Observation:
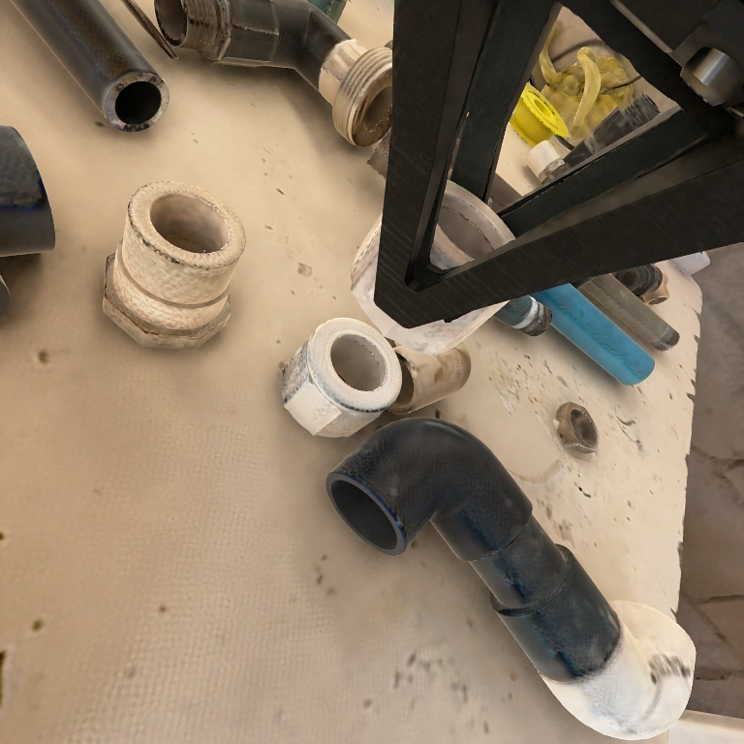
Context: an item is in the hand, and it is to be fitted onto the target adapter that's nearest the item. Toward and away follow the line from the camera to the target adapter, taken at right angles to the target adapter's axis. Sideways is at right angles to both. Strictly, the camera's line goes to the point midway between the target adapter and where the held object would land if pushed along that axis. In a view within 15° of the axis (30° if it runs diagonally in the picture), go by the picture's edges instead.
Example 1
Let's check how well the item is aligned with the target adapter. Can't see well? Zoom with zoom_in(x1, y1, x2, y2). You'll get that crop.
zoom_in(260, 120, 570, 430)
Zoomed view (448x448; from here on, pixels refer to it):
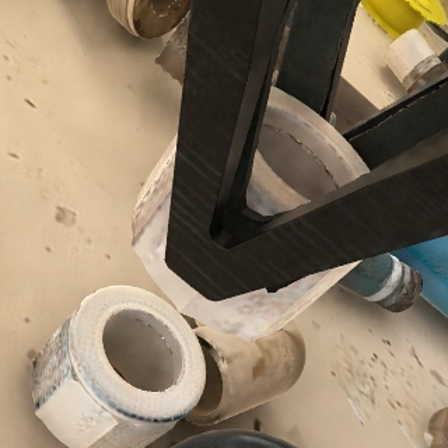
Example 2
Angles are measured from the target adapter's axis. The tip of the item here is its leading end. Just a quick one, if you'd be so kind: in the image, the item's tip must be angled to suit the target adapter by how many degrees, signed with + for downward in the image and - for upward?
-3.9°
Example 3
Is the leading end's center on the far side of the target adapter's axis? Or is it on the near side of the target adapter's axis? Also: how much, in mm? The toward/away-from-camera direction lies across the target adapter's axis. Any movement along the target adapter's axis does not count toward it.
Near side, 2 mm
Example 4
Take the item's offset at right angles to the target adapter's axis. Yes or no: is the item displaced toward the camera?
Yes
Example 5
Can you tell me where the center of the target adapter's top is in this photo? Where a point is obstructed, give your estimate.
[144, 349]
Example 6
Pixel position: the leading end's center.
[215, 258]
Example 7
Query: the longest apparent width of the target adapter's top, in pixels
155 px
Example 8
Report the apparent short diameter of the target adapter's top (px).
113 px
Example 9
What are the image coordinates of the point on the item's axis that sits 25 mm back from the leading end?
[297, 165]
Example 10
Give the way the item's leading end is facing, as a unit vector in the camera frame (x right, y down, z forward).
[-0.49, 0.50, 0.71]
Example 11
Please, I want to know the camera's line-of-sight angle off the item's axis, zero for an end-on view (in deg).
55.2°
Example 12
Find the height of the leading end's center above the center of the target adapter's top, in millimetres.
36 mm
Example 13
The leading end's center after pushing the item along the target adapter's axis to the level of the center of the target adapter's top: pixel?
[128, 342]
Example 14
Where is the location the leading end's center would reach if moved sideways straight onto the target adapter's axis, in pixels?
[233, 267]
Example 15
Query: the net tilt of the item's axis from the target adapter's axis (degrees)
4.2°
